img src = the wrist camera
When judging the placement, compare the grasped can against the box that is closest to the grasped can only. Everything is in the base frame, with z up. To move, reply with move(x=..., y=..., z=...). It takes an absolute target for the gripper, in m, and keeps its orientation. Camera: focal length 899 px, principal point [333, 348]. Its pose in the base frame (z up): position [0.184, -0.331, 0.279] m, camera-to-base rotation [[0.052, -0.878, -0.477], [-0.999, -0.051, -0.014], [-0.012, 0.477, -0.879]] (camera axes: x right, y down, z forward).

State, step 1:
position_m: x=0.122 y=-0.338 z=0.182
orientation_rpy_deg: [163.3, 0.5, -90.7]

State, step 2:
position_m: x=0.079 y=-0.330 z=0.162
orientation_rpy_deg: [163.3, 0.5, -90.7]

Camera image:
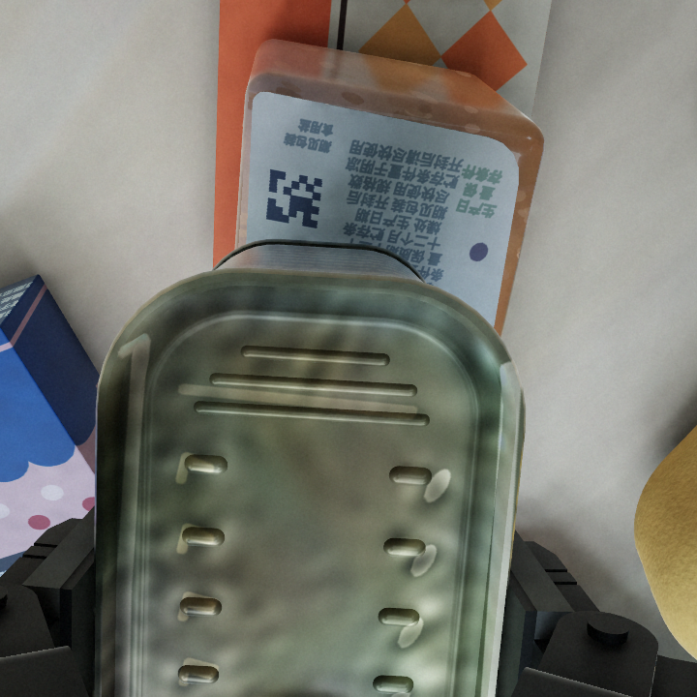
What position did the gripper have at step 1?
x=0.122 y=-0.338 z=0.182
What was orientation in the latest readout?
[163.3, 0.5, -90.7]
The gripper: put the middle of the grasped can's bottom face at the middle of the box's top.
move(x=0.080, y=-0.341, z=0.077)
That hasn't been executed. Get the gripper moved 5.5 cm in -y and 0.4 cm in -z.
move(x=0.079, y=-0.385, z=0.158)
